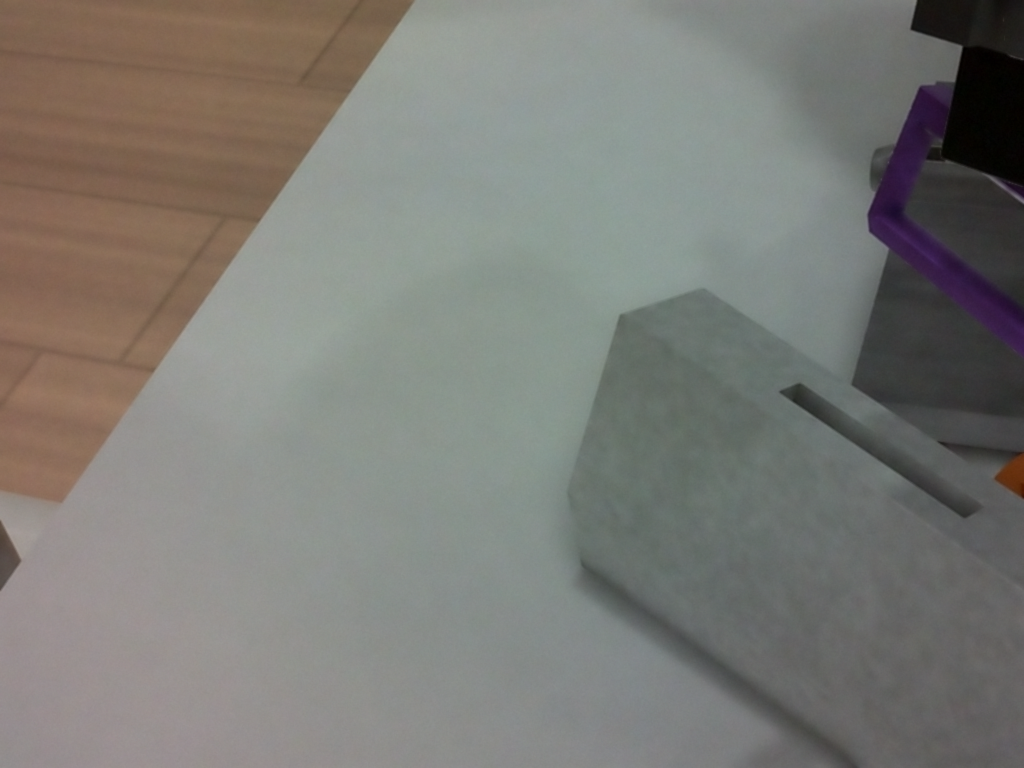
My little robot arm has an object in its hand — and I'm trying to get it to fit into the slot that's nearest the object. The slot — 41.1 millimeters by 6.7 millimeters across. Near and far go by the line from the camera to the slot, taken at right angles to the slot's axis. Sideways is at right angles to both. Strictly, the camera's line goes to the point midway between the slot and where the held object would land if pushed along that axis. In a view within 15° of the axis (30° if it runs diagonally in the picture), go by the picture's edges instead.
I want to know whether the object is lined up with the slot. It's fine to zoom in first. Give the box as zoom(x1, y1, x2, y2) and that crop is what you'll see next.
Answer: zoom(454, 50, 1024, 620)
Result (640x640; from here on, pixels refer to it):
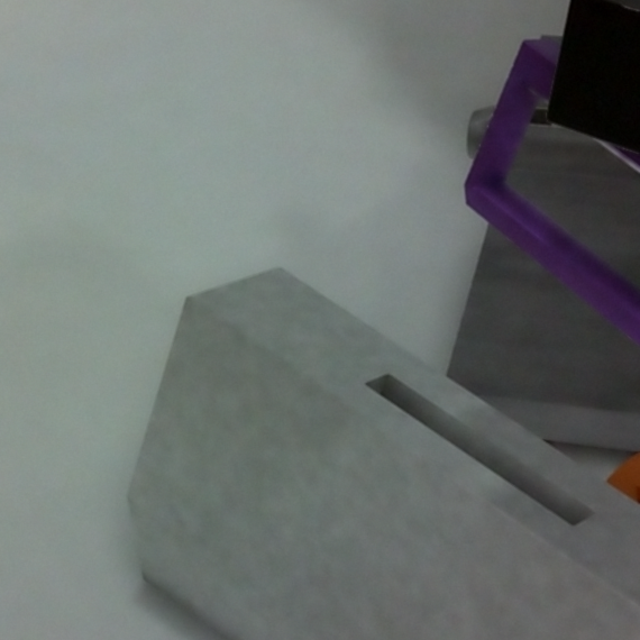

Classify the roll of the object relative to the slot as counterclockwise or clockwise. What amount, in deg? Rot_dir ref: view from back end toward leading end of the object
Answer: Clockwise, 12°

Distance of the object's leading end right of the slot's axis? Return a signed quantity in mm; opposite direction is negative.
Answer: 1.8

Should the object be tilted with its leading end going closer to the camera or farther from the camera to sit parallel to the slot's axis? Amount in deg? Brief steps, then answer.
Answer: If it were straight, the object would be seen about 65° from end-on
It's seen about 65° from end-on
Its back end leans 65 - 65 = 0°
=> 0°

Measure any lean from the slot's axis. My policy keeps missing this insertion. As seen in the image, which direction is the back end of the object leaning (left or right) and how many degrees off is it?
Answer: Right, 2 degrees

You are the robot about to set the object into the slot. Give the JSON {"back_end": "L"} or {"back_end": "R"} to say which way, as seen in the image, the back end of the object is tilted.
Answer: {"back_end": "R"}

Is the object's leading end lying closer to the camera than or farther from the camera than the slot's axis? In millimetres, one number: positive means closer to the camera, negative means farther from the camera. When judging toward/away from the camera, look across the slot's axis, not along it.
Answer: 6.1

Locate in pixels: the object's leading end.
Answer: (560, 273)

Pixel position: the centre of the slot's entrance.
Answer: (477, 446)

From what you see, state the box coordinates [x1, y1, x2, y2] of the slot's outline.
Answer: [363, 373, 597, 526]

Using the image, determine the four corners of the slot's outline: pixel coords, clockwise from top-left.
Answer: (363, 383), (388, 373), (597, 513), (573, 526)

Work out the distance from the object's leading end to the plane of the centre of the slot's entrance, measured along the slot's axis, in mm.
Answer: 35.1 mm

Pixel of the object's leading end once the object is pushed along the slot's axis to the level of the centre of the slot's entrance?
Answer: (480, 469)
